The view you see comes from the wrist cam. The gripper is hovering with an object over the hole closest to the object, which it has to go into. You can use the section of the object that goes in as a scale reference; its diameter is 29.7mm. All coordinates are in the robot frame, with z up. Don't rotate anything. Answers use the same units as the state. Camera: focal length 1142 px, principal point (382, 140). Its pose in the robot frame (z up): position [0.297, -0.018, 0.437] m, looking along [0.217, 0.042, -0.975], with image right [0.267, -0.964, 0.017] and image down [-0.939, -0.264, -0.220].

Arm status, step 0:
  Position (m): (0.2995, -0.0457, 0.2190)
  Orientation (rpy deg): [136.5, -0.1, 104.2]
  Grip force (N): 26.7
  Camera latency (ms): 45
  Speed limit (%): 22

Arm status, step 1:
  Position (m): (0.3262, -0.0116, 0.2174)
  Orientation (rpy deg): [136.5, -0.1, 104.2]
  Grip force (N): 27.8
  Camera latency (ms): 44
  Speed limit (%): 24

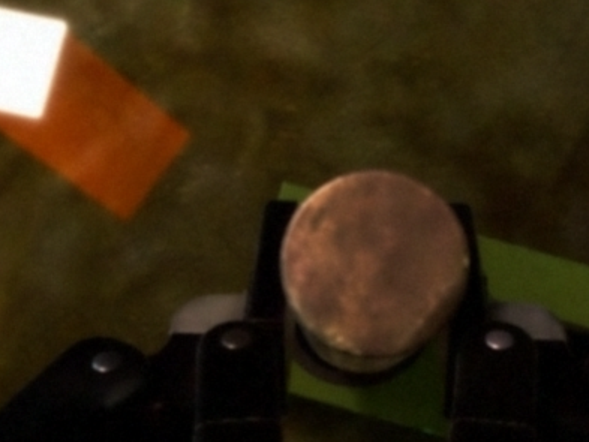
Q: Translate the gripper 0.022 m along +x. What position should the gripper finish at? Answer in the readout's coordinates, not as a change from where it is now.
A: (0.3482, -0.0116, 0.2174)

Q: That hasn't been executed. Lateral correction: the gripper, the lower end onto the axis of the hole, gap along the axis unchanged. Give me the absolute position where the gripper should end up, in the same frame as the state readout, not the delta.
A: (0.3260, -0.0095, 0.2174)

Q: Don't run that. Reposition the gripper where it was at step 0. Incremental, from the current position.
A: (-0.0267, -0.0341, 0.0016)
